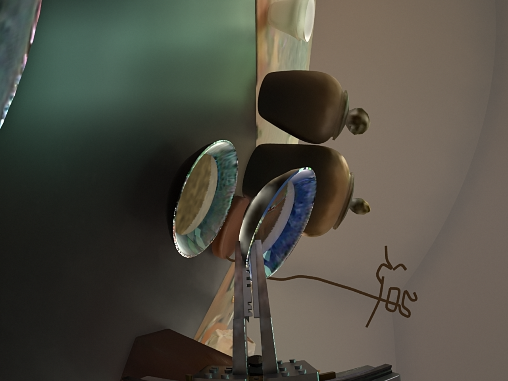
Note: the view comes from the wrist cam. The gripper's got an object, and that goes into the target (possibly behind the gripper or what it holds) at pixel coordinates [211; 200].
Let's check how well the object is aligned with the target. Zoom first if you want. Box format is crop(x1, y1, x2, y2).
crop(120, 80, 340, 300)
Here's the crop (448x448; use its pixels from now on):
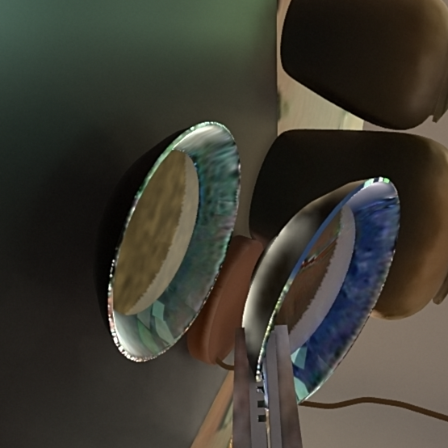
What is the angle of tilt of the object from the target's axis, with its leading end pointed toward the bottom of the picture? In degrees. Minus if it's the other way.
-7
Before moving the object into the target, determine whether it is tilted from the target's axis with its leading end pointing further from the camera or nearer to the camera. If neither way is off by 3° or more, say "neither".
Further
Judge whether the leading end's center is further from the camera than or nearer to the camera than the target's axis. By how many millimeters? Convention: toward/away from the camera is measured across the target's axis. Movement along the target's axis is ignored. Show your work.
Leading end at (276, 268), target at (186, 246)
Gap along the axis ≈ 28.5 mm
Pushed straight in, it lands at (205, 243)
Its miss has a component of 16.0 px further from the camera
Scale that way ≈ 1.07 px/mm
Offset = 16.0 / 1.07 = 15.0 mm
So: 15.0 mm further
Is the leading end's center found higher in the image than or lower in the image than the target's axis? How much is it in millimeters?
3.2 mm higher
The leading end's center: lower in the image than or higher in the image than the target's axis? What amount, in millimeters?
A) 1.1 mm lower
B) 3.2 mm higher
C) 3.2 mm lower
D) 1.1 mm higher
B
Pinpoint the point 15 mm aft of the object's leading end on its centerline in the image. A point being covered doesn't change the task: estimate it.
(310, 286)
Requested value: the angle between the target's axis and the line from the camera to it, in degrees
67
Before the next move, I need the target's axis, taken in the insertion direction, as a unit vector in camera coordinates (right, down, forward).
[-0.92, -0.30, 0.24]
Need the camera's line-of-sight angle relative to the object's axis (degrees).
63
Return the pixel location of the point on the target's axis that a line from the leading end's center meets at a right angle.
(263, 274)
